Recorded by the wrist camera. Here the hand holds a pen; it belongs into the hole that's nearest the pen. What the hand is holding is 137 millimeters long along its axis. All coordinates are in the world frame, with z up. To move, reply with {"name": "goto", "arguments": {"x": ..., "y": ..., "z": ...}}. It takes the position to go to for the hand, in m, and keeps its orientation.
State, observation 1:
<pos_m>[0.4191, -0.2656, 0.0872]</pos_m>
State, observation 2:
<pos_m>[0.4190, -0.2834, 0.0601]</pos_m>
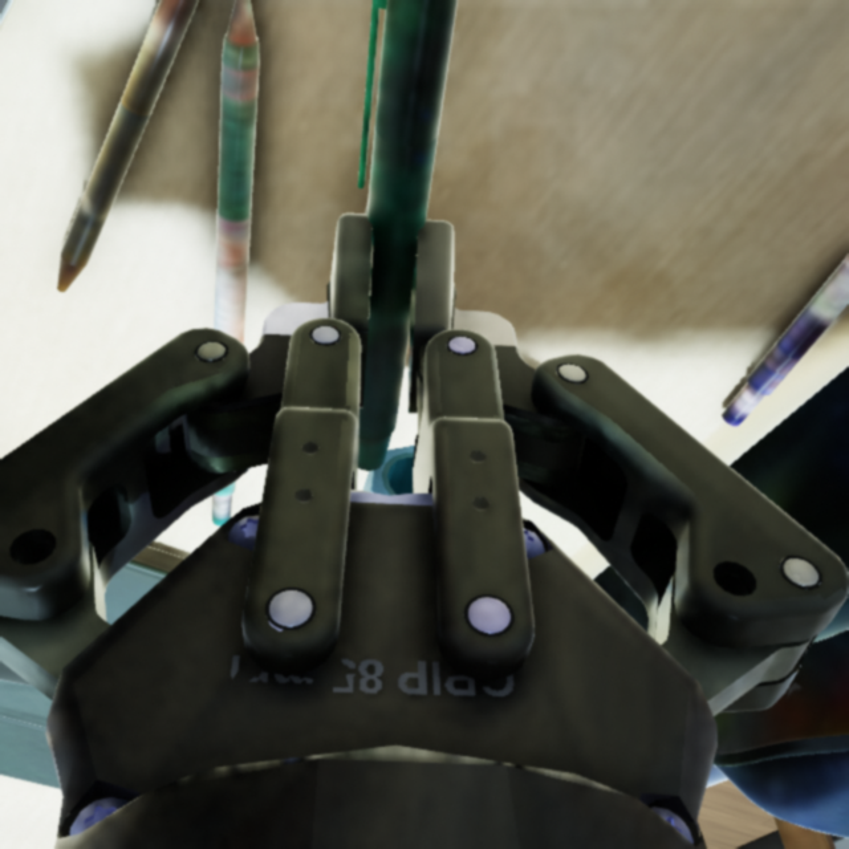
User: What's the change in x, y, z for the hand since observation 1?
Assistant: [-0.0001, -0.0178, -0.0271]

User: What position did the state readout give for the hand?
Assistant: [0.4190, -0.2834, 0.0601]
